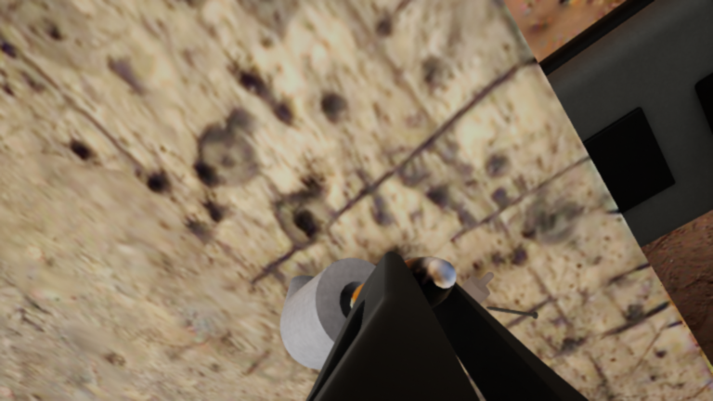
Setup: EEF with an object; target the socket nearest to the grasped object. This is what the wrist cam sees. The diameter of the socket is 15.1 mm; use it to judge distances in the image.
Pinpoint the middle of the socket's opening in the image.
(359, 303)
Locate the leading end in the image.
(369, 304)
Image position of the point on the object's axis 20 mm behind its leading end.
(393, 295)
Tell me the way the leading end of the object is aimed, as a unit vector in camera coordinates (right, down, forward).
[-0.30, 0.37, 0.88]
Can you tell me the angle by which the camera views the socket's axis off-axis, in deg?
32
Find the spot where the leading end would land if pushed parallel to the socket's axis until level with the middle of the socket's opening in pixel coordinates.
(361, 308)
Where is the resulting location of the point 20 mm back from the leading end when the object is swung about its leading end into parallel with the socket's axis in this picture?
(405, 285)
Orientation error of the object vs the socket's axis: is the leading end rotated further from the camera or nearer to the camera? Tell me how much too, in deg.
13° further
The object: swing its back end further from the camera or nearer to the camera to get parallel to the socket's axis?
further
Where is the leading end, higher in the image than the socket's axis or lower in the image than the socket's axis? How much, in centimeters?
0.17 cm lower
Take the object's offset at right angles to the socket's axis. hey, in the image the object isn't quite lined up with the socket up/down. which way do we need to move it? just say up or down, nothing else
up
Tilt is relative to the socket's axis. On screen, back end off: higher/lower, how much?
Lower, 2°
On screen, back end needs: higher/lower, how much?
Higher, 2°
